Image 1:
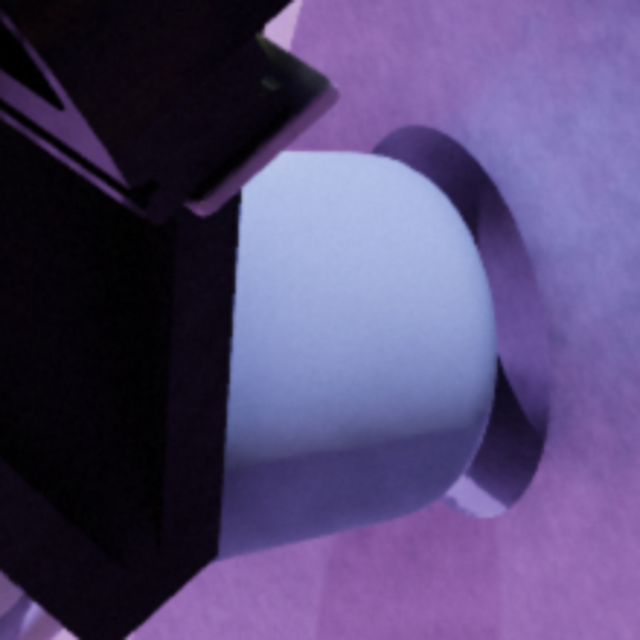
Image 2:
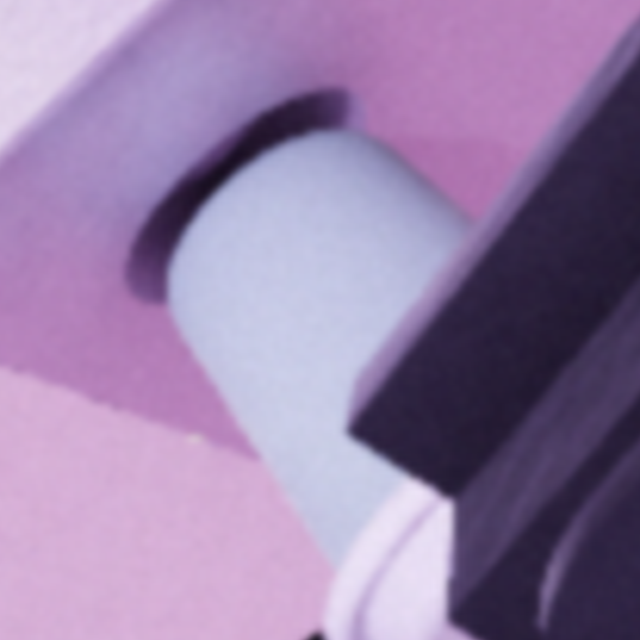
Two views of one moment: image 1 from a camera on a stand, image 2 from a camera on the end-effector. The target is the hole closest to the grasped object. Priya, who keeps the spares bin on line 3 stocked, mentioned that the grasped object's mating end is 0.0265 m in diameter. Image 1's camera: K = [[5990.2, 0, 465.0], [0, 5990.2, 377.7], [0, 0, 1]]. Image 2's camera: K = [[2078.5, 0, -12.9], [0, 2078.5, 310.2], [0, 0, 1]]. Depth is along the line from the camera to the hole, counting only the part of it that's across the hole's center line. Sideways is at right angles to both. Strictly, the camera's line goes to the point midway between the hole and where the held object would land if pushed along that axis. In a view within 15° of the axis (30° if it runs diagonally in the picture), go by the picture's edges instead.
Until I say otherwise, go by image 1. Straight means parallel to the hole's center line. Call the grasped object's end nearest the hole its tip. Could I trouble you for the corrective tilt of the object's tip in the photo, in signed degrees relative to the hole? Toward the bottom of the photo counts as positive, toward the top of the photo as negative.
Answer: -5°
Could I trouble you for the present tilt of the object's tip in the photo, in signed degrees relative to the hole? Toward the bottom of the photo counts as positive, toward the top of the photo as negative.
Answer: +5°
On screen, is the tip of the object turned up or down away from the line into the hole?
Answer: down
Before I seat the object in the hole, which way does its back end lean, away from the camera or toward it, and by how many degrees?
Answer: Toward the camera, by 8 degrees.
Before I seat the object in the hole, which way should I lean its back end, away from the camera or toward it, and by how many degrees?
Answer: Away from the camera, by 8 degrees.
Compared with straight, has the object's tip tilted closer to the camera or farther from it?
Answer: Farther from the camera.
